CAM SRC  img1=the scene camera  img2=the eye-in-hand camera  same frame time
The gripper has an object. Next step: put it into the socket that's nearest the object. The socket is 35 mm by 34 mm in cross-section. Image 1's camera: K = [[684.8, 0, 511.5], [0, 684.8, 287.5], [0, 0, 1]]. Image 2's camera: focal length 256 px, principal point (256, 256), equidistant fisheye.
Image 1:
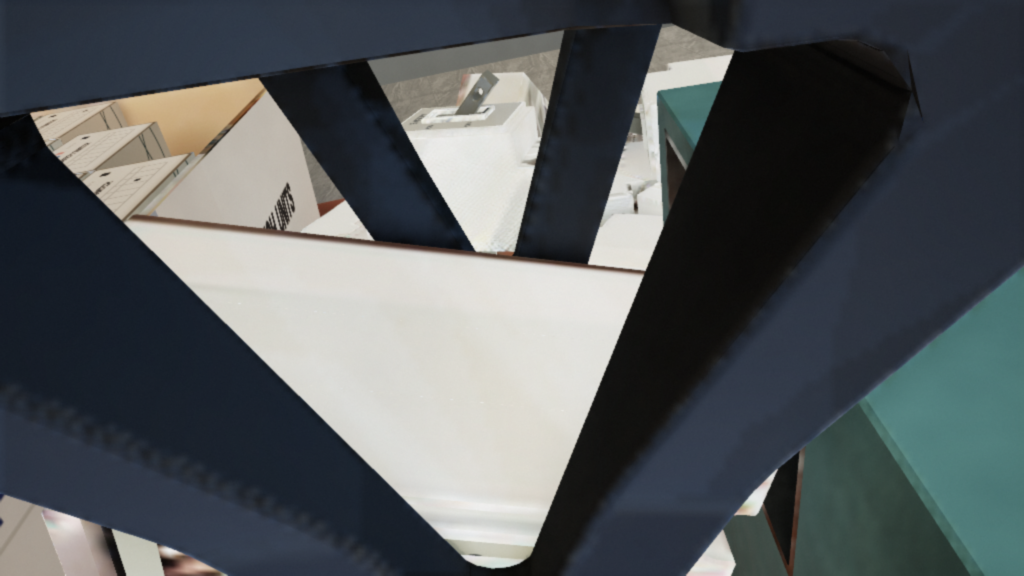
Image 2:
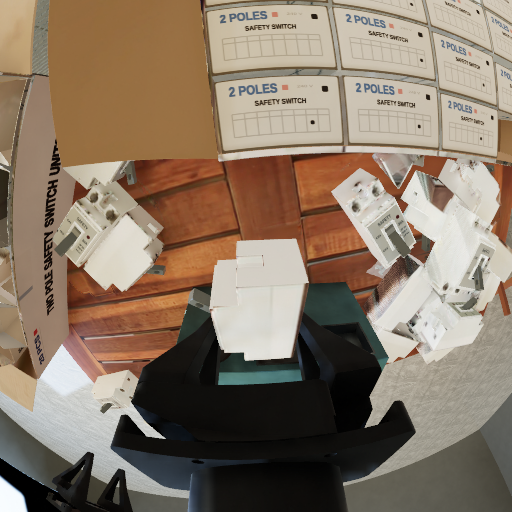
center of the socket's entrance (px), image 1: (758, 400)
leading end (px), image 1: (713, 445)
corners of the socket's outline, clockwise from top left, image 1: (728, 244), (805, 378), (791, 574), (728, 413)
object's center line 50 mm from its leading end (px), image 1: (341, 416)
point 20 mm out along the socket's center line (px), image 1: (623, 415)
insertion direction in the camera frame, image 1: [0.99, -0.13, -0.09]
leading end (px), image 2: (267, 339)
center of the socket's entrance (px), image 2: (280, 345)
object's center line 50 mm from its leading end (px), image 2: (268, 296)
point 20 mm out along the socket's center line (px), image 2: (281, 325)
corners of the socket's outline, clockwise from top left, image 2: (256, 330), (298, 328), (306, 360), (258, 363)
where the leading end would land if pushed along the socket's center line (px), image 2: (267, 347)
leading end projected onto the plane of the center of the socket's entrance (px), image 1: (780, 438)

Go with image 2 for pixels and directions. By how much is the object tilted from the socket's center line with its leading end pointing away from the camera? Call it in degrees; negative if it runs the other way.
16

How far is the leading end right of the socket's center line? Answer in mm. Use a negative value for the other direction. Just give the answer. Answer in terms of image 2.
-9.6

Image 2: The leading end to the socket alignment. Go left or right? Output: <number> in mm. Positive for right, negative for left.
9.6

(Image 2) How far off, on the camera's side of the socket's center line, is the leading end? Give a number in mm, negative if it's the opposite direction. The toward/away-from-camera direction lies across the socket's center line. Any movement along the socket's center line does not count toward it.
2.9

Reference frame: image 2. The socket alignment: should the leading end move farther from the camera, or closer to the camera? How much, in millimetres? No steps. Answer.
farther, 2.9 mm
